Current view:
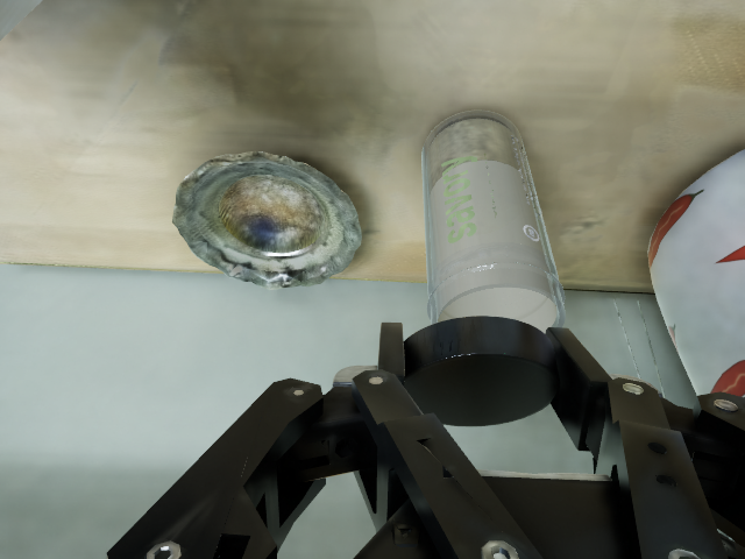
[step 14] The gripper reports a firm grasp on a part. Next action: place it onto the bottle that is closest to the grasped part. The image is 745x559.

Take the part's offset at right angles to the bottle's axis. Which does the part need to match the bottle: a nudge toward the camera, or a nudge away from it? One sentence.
It needs a nudge away from the camera.
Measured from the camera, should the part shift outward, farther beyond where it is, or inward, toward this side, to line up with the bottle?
Outward
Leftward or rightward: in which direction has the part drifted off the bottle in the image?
Leftward
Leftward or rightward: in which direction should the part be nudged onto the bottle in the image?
Rightward
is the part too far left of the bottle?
yes
